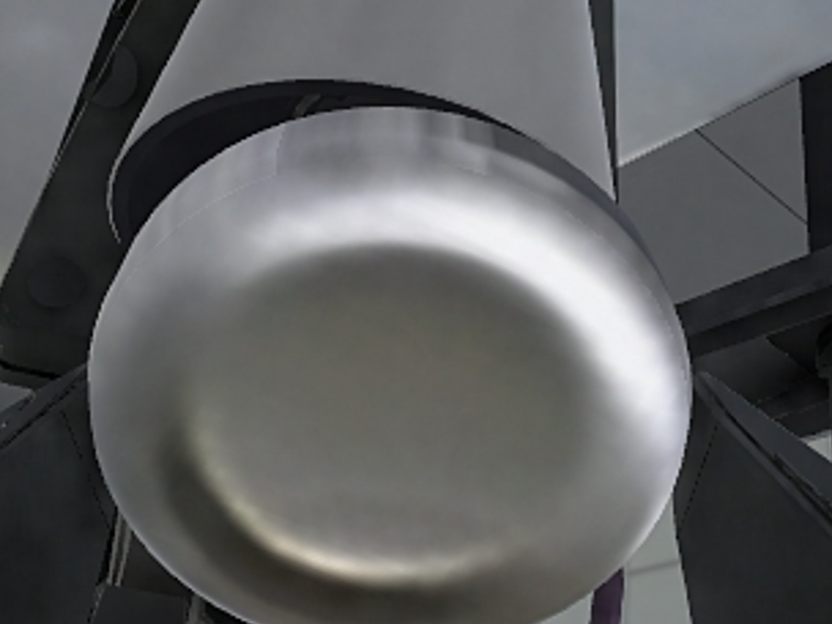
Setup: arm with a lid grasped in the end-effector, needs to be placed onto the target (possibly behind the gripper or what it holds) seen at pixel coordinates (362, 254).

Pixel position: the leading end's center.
(391, 374)
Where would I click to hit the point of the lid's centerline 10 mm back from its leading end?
(388, 425)
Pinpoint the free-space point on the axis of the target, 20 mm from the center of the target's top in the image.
(337, 400)
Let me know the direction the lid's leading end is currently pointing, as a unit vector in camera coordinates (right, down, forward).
[0.02, -0.47, 0.88]
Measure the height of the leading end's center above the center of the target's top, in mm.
16.1 mm
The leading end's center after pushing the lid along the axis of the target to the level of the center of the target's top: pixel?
(408, 258)
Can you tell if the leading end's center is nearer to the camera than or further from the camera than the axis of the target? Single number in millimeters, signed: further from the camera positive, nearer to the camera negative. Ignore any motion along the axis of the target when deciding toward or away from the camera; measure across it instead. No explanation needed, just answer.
-0.8
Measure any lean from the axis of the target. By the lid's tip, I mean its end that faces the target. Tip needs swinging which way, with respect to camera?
Toward the camera.
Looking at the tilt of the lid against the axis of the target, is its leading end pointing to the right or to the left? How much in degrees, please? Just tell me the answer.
left, 2°
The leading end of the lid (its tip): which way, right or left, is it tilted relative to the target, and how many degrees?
Left, 2°
